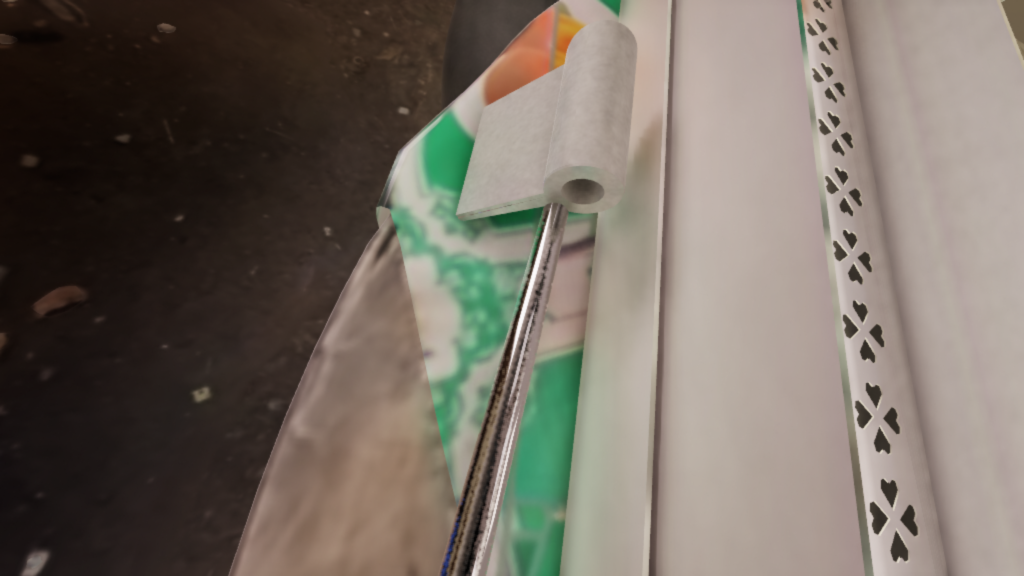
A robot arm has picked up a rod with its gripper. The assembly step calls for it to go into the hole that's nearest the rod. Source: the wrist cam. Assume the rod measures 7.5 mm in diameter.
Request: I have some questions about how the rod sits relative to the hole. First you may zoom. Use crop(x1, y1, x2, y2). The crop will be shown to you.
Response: crop(480, 160, 610, 290)
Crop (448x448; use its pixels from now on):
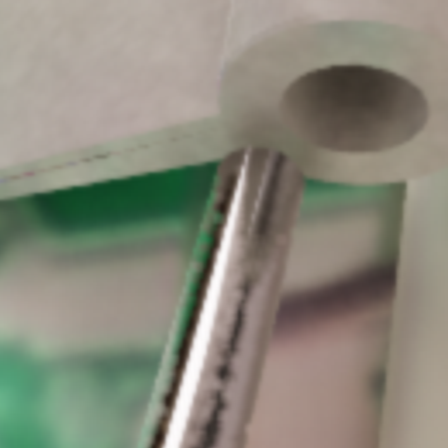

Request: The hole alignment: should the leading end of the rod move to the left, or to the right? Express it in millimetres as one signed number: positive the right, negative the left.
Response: 7

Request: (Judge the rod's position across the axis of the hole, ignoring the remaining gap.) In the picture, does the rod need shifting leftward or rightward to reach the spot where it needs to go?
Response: It needs shifting rightward.

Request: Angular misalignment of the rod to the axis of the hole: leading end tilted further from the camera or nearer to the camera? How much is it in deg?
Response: 14 degrees further

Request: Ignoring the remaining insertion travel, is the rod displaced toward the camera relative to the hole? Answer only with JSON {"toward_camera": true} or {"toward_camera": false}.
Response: {"toward_camera": false}

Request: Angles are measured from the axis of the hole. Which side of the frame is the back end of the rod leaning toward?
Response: Left

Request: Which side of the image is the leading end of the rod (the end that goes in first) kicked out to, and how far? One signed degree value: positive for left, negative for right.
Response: -3°

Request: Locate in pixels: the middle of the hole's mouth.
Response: (352, 111)

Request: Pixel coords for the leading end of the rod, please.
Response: (260, 180)

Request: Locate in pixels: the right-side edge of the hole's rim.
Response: (428, 119)

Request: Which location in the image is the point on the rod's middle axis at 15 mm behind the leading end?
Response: (225, 318)

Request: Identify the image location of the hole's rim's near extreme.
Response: (362, 65)

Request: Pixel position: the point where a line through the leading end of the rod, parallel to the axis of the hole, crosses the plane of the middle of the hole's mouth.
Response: (264, 155)

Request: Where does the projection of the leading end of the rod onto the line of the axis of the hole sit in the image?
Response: (349, 138)

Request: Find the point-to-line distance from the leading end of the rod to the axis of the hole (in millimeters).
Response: 10
